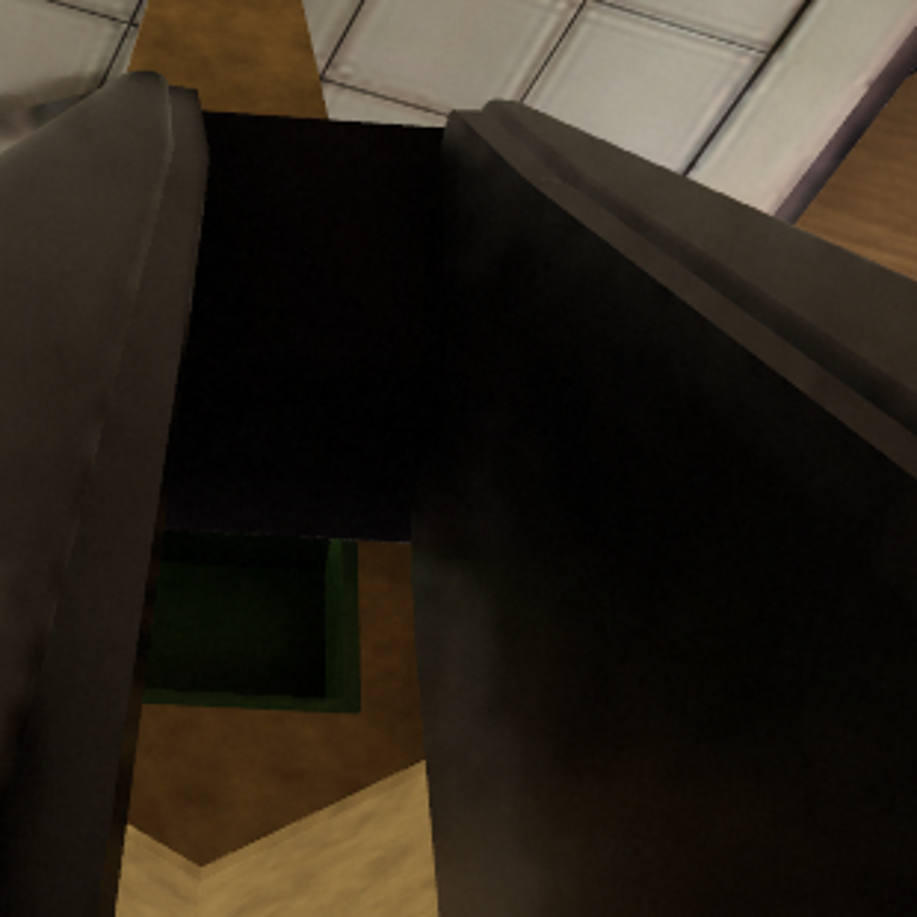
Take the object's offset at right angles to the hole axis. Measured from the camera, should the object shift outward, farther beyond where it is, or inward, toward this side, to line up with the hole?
Outward

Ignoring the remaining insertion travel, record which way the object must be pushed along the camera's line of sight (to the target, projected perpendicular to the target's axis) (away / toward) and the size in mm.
Away, 5 mm

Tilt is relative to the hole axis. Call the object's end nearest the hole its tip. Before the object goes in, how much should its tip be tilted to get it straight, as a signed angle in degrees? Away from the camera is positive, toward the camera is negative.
-2°

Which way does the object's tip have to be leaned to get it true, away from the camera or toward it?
Toward

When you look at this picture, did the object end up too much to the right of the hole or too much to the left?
right

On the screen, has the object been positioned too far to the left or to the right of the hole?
It has been positioned too far to the right.

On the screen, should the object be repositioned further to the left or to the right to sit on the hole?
It should be repositioned further to the left.
